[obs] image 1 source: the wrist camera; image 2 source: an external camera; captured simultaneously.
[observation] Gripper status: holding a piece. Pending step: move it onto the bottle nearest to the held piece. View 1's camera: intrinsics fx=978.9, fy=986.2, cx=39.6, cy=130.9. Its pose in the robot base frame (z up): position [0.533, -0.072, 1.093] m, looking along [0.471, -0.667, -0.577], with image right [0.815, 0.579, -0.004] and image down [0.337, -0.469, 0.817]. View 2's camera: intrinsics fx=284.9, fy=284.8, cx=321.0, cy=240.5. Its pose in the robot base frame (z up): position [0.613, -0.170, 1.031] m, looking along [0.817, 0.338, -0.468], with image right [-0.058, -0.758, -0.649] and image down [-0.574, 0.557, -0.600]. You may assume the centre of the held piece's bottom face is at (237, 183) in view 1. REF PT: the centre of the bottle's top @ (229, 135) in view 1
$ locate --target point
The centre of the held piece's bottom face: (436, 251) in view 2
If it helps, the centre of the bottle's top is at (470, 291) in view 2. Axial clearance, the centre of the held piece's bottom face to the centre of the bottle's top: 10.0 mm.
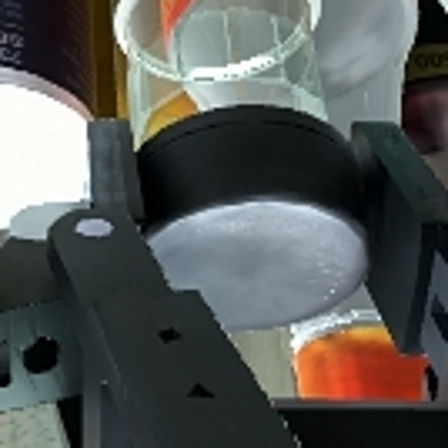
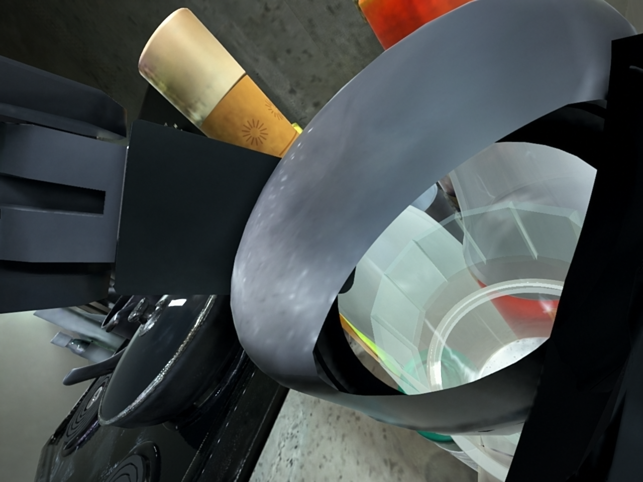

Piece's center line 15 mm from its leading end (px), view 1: (248, 256)
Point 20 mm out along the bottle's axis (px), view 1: (242, 236)
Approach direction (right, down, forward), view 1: [0.00, -0.82, 0.58]
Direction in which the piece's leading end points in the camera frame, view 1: [0.03, -0.73, 0.68]
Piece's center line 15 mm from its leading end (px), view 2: (361, 183)
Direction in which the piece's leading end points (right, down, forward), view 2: [0.71, 0.48, 0.51]
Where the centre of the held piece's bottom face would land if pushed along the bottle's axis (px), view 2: (467, 292)
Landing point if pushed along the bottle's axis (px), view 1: (231, 135)
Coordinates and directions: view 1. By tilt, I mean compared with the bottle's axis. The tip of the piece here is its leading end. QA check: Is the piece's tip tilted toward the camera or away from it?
The tip is tilted 8° away from the camera.
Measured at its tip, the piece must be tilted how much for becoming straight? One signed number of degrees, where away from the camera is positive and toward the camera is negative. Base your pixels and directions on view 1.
-8°
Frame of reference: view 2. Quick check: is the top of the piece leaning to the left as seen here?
Yes.
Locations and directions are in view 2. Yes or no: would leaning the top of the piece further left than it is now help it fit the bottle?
no
